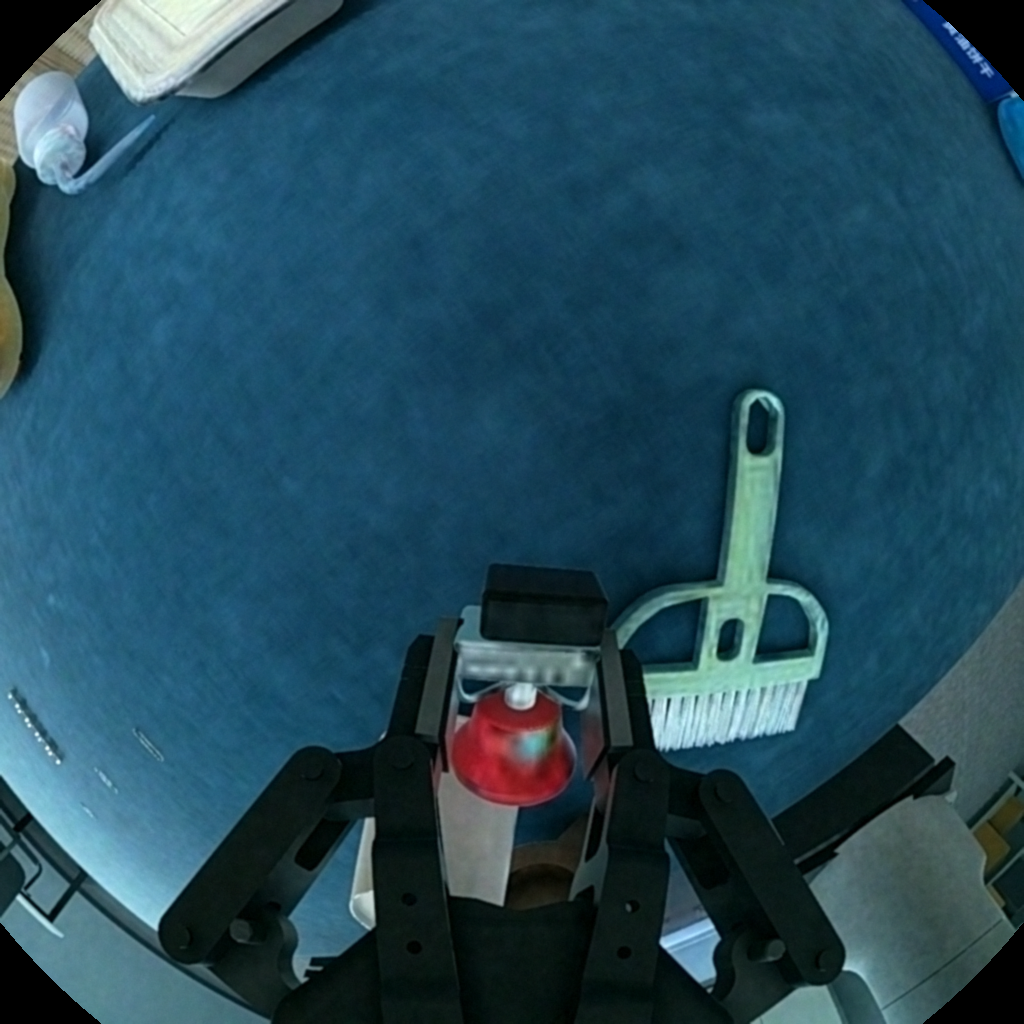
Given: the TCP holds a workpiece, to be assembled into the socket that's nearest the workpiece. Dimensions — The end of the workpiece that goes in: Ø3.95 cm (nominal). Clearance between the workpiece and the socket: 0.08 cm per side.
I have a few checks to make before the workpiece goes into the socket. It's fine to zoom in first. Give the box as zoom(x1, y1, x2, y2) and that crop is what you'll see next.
zoom(310, 500, 790, 980)
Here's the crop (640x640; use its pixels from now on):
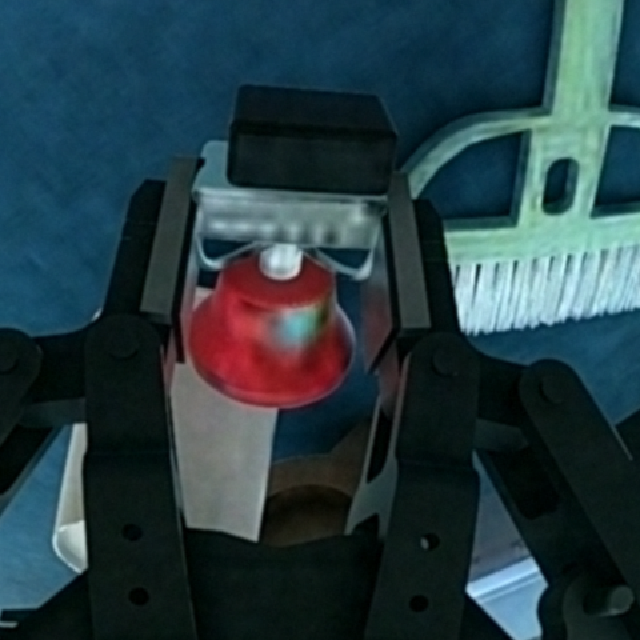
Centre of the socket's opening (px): [304, 531]
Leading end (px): [269, 351]
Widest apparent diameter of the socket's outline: 123 px
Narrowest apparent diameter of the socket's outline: 95 px
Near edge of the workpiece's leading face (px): [289, 411]
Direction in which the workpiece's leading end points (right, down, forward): [-0.09, 0.97, 0.23]
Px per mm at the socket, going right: 3.0
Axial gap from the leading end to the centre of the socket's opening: 94 mm
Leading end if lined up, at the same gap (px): [235, 354]
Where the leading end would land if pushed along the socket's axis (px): [328, 528]
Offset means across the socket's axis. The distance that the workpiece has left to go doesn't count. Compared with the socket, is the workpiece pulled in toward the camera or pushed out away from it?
Pulled in
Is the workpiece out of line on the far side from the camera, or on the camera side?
On the camera side, 2 mm.
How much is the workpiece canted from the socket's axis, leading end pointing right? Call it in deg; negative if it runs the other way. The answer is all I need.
-16
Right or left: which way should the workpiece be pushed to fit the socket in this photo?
It should be pushed to the left.
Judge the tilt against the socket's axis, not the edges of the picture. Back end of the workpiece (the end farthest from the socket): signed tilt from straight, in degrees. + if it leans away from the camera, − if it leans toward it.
-5°
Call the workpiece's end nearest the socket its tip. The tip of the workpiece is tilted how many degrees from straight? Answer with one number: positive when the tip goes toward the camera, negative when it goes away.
-5°
